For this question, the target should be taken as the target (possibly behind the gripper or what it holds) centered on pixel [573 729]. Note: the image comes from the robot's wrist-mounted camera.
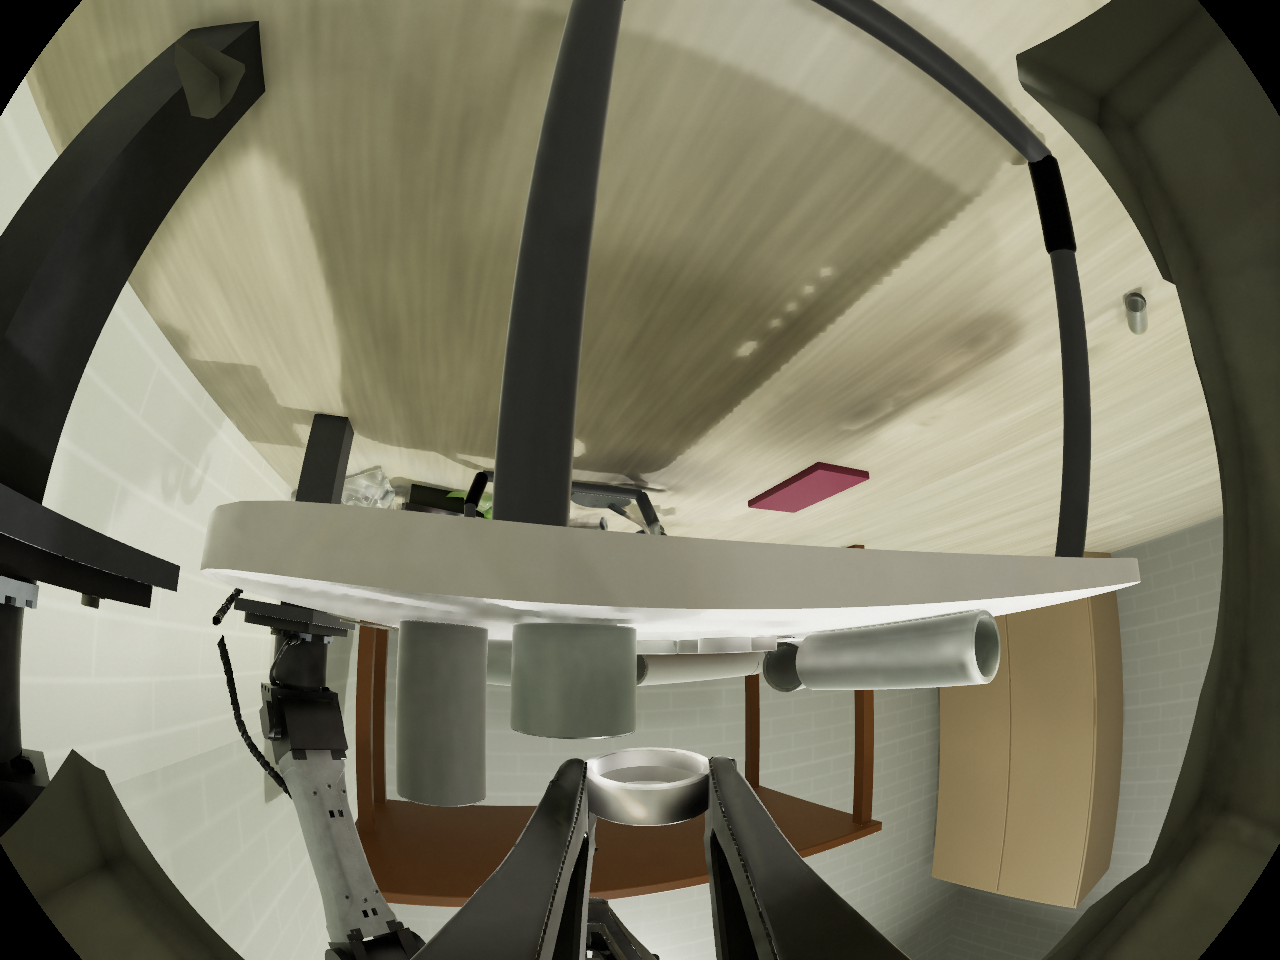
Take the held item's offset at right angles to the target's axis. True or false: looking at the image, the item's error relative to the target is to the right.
True
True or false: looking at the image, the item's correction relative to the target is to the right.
False
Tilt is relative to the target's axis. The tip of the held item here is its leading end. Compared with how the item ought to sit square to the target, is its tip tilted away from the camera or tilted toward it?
Toward it
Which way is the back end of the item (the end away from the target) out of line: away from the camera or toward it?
Away from the camera
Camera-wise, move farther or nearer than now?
Farther
